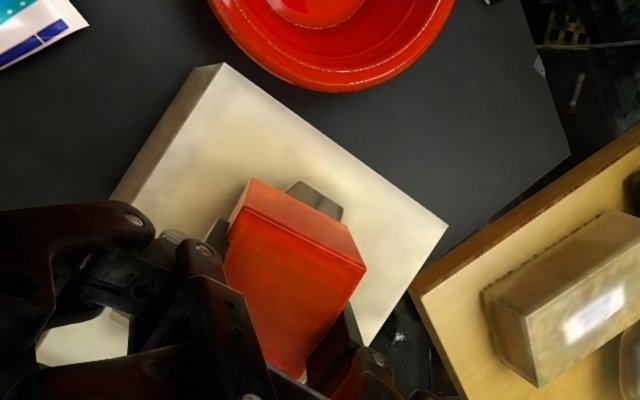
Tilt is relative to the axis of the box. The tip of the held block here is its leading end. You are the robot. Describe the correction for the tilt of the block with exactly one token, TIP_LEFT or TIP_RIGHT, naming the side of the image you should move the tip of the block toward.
TIP_LEFT

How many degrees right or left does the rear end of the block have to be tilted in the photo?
15° right.

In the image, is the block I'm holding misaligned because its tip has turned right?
Yes

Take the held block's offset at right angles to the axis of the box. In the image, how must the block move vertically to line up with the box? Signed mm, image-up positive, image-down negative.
-21.3 mm

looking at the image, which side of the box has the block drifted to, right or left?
right

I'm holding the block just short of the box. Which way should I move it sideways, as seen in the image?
Left.

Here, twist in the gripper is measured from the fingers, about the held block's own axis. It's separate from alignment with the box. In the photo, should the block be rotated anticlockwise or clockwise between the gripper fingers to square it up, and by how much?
It should be rotated 7° clockwise between the fingers.

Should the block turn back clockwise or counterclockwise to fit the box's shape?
clockwise

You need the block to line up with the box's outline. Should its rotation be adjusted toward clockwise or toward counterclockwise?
It should be adjusted toward clockwise.
